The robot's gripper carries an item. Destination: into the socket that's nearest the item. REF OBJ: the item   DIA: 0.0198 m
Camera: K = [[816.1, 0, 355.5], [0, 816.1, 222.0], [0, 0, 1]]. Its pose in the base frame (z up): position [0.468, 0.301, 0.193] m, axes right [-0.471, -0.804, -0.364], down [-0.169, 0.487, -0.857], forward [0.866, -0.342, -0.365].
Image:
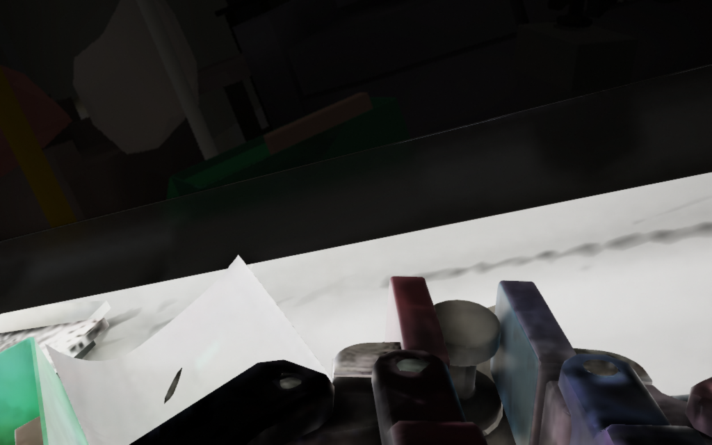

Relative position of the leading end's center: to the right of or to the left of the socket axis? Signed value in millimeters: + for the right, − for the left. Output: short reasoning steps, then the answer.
Leading end at (453, 404), socket at (452, 404)
Gap along the axis ≈ 1.7 mm
Pushed straight in, it lands at (452, 410)
Its miss has a component of 1.1 px to the right
Scale that way ≈ 4.69 px/mm
Offset = 1.1 / 4.69 = 0.2 mm
Answer: 0.2
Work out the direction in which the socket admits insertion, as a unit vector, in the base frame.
[0.30, 0.25, -0.92]
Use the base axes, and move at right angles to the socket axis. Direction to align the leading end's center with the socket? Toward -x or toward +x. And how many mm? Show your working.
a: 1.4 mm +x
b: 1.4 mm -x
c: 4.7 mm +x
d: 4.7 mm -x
Move to the right ≈ -0.2 mm, along [-0.60, -0.70, -0.39]
Move away from the viewer ≈ 1.7 mm, along [0.74, -0.67, 0.06]
x: -0.2 × -0.6 + 1.7 × 0.74 = 1.4 mm
Answer: a
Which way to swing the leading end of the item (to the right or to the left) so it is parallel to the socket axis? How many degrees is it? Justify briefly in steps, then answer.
Leading end at (453, 404)
20 mm back along its center line: (460, 329)
If it were straight, that would be at (460, 330)
The difference has a component of 0.1 px to the left
At about 5.03 px/mm, that's 0.1 / 5.03 = 0.0 mm
Its back end leans asin(0.0 / 20) = 0° that way
Answer: 0 deg
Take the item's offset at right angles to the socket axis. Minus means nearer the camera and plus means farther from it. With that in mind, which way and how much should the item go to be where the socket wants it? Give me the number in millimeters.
+1.7 mm
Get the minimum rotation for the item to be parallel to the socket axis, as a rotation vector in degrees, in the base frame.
[0, -1, 0]
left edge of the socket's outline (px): (402, 398)
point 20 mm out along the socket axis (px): (459, 331)
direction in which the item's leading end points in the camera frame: [-0.01, 0.86, 0.50]
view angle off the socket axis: 47 deg
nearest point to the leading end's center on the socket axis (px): (452, 398)
